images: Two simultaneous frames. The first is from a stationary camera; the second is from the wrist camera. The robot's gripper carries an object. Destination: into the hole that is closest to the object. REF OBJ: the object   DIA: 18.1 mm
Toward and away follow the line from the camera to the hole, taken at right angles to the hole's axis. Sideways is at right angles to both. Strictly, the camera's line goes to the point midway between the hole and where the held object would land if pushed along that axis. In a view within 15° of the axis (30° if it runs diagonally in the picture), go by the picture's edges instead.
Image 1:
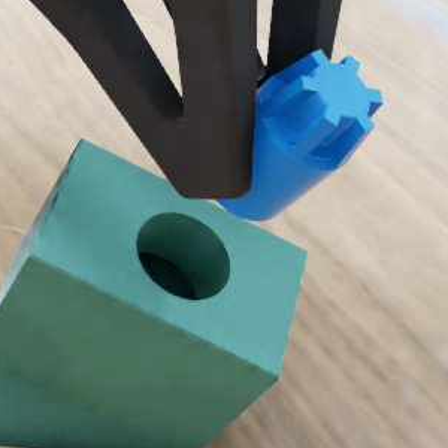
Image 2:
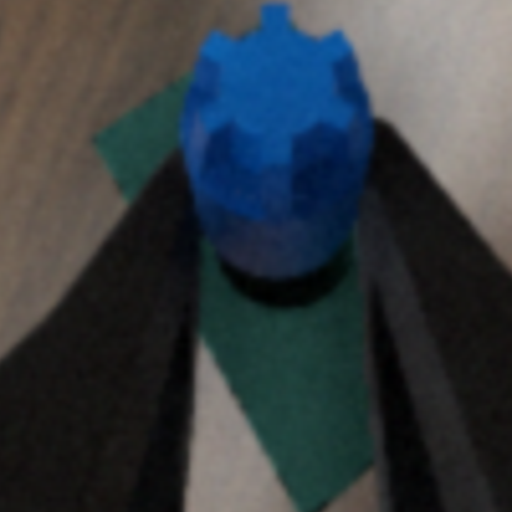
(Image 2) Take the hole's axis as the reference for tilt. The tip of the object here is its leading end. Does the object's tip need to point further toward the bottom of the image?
No
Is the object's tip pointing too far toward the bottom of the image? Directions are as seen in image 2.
Yes
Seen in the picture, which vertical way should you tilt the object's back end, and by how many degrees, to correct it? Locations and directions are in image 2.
Down, 8°
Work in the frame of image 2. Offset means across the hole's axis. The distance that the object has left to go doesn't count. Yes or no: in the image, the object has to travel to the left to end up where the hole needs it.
No
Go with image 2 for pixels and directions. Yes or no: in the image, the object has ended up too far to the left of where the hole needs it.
Yes
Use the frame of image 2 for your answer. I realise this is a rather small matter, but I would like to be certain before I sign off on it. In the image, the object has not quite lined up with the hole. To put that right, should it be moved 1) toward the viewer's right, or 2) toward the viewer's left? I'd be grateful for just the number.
1
